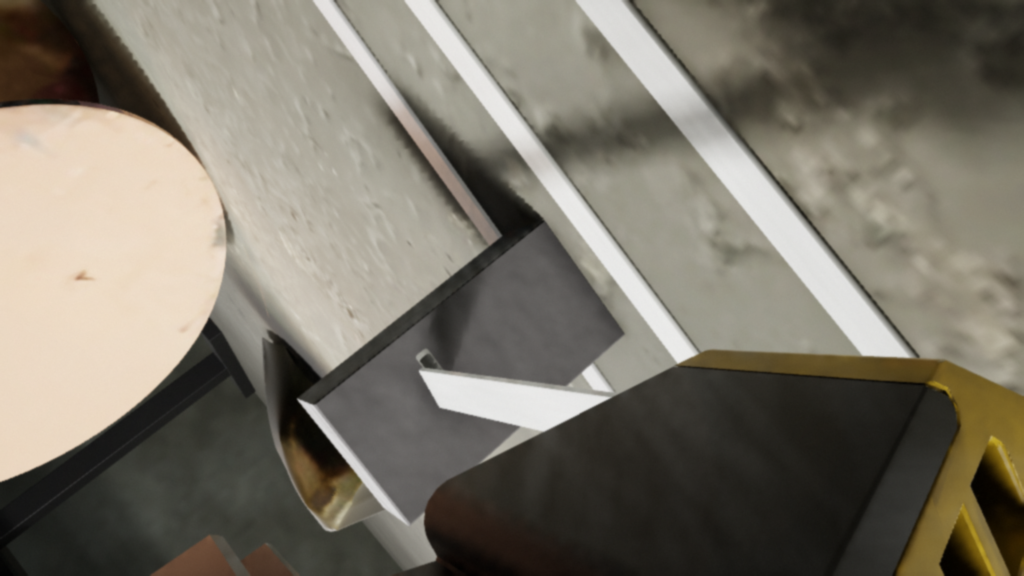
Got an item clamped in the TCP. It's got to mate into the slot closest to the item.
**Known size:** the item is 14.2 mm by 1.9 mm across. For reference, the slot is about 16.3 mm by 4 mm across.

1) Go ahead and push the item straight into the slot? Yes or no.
No. Tilt the item's rear end 5.4° closer to the camera, pivoting on its leading end. Roll it 6.6° counterclockwise, as seen from its rear end. Shift the item 3.9 mm up in the image and 3.1 mm farther from the camera. Then slide it straight in.
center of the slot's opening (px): (438,376)
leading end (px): (431,387)
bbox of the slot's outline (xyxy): [419, 352, 458, 399]
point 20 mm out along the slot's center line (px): (457,378)
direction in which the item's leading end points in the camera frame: [-0.44, 0.03, 0.90]
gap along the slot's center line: 4.2 mm
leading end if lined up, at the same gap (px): (442,376)
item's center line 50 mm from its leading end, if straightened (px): (483,395)
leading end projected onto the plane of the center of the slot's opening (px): (427,387)
